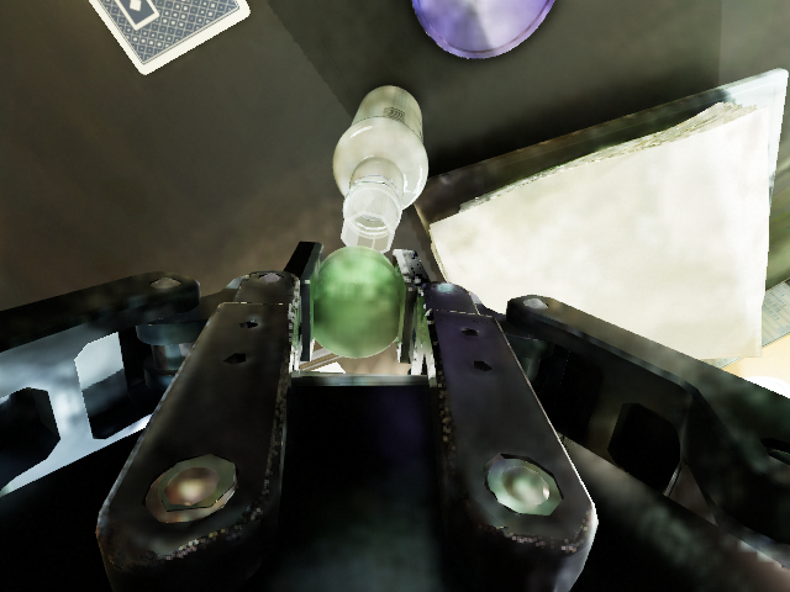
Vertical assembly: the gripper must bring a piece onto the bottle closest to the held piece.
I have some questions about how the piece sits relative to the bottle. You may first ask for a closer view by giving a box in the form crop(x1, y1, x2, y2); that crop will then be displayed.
crop(260, 160, 480, 380)
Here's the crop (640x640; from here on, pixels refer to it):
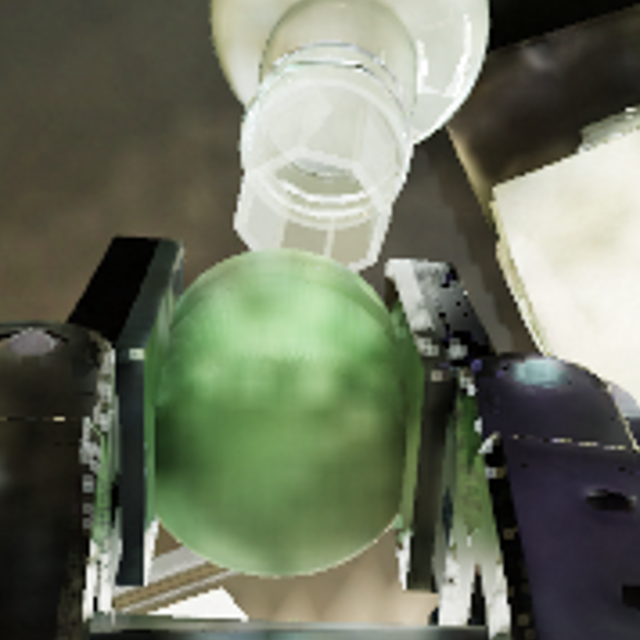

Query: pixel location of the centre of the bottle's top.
(312, 219)

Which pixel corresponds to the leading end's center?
(282, 352)

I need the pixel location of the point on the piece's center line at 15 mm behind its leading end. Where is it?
(279, 430)

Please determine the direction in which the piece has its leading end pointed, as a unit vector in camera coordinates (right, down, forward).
[-0.06, -0.53, 0.84]

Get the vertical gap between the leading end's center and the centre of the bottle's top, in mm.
31

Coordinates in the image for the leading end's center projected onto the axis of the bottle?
(284, 364)

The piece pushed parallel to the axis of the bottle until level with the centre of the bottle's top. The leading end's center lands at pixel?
(310, 208)

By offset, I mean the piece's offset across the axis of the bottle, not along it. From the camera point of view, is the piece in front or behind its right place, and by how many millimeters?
In front, 2 mm

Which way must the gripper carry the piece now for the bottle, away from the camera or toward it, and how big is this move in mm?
Away from the camera, 2 mm.

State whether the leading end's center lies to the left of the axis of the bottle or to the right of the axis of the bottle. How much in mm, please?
0 mm

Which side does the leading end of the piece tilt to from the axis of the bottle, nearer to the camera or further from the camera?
Further

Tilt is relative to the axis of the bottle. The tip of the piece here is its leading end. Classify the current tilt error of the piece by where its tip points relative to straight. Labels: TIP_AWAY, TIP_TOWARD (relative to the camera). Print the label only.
TIP_AWAY

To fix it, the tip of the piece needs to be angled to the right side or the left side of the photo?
It needs to be angled to the right side.

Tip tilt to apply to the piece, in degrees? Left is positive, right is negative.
-4.6°
